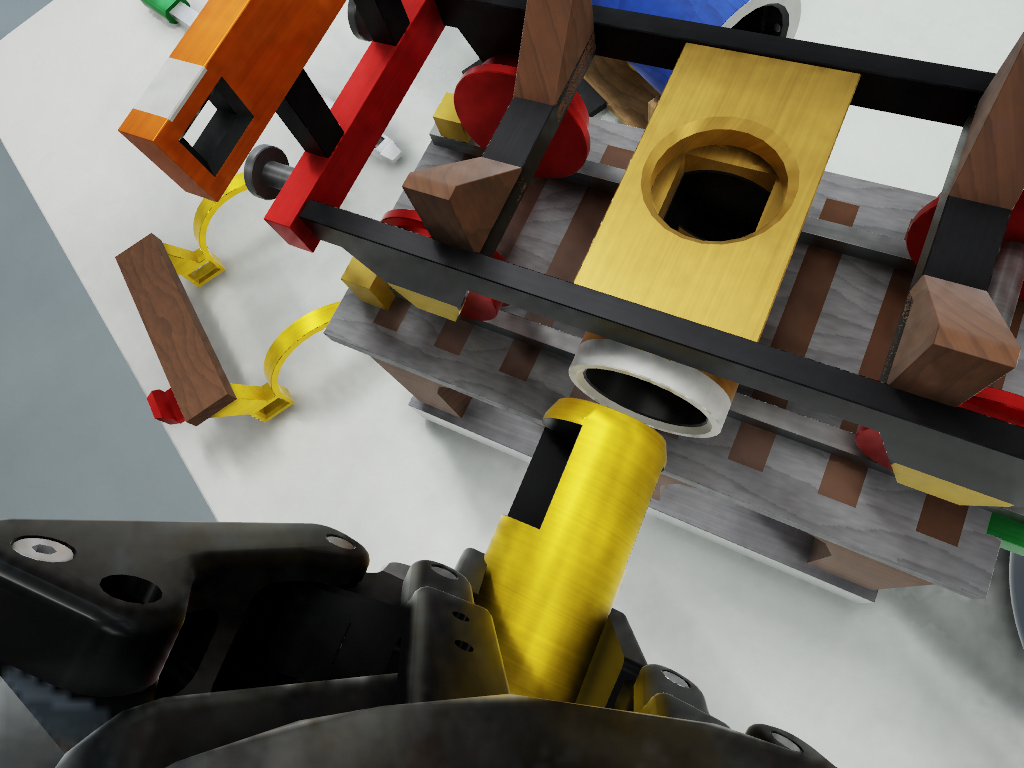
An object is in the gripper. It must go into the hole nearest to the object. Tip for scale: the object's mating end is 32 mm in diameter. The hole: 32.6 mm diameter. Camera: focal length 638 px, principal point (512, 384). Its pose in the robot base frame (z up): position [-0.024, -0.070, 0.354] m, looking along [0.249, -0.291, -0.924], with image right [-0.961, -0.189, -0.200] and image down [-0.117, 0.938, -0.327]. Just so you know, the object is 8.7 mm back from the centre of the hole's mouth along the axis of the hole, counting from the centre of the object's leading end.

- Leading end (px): (611, 422)
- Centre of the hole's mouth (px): (641, 401)
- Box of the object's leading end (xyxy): [556, 396, 668, 446]
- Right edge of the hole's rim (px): (707, 428)
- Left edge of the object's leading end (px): (556, 400)
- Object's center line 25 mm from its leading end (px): (573, 515)
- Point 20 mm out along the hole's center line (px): (611, 473)
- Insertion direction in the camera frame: [0.42, -0.89, 0.21]
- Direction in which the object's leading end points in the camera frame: [0.40, -0.89, 0.21]
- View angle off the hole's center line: 75 degrees
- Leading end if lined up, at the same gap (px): (628, 432)
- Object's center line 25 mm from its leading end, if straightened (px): (571, 514)
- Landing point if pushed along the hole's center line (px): (624, 391)
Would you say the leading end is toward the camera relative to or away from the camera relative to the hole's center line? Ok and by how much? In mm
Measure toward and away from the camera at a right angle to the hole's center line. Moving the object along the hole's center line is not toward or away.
Toward, 3 mm
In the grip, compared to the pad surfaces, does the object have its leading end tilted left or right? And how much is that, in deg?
0 degrees
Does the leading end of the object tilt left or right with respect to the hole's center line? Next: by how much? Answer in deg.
Left, 1 degree
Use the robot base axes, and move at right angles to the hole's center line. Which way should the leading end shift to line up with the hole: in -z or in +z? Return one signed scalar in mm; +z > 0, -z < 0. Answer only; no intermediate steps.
-4
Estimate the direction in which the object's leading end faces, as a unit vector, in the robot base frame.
[-0.23, -0.97, 0.02]
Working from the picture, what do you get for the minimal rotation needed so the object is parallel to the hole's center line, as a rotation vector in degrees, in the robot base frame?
[0, 0, -1]
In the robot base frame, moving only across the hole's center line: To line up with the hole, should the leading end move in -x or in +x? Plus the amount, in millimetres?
-x, 4 mm
